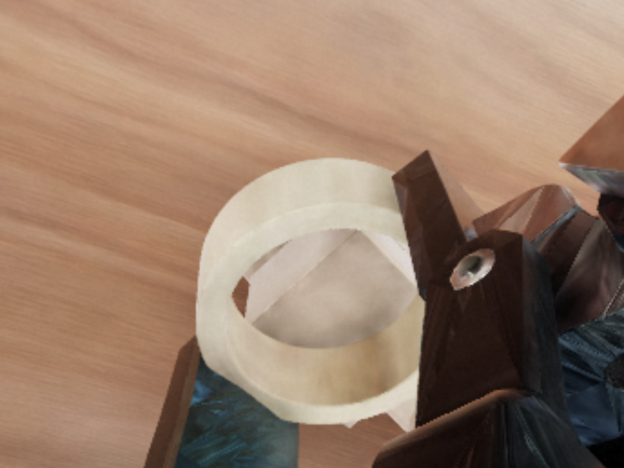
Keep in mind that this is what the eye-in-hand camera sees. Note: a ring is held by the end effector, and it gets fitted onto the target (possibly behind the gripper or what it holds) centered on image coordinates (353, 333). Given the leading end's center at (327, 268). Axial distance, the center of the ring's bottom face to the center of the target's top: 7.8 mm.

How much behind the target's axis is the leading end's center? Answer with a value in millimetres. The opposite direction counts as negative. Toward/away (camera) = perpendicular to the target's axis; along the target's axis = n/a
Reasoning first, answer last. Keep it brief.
Leading end at (327, 268), target at (353, 333)
Gap along the axis ≈ 7.8 mm
Pushed straight on, it lands at (324, 254)
Its miss has a component of 83.0 px toward the viewer
Scale that way ≈ 5.24 px/mm
Offset = 83.0 / 5.24 = 15.8 mm
Final answer: -15.8
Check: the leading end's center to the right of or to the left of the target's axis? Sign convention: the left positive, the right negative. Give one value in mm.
2.2
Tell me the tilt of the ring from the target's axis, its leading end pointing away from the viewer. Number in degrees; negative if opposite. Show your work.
Leading end at (327, 268)
10 mm back along its center line: (333, 304)
If it were straight, that would be at (331, 290)
The difference has a component of 14.8 px away from the viewer
At about 6.1 px/mm, that's 14.8 / 6.1 = 2.4 mm
Its rear end leans asin(2.4 / 10) = 14° that way, so its leading end points toward the viewer
Final answer: -14
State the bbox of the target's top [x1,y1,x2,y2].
[240, 225, 461, 431]
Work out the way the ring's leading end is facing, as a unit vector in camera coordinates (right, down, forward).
[-0.17, -0.52, 0.84]
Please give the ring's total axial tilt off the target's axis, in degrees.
14°
